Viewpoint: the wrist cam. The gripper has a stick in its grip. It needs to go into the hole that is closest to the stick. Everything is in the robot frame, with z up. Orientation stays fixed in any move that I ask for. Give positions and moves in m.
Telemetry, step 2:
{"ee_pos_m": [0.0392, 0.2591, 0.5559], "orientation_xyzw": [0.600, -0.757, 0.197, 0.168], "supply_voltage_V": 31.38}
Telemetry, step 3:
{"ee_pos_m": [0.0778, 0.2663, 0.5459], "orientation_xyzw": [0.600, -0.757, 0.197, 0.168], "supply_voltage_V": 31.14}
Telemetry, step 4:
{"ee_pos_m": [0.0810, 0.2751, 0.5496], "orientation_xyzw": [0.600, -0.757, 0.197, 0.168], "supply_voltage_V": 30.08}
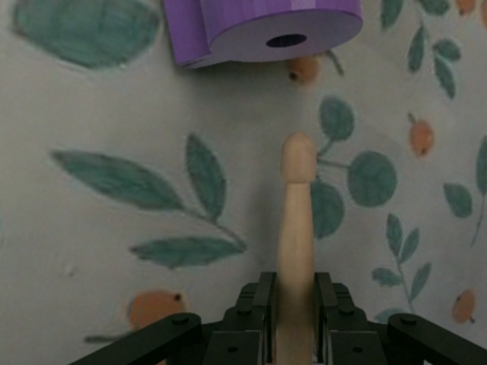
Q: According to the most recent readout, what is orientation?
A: [0.600, -0.757, 0.197, 0.168]
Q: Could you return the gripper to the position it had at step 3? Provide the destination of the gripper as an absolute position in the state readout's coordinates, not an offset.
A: [0.0778, 0.2663, 0.5459]
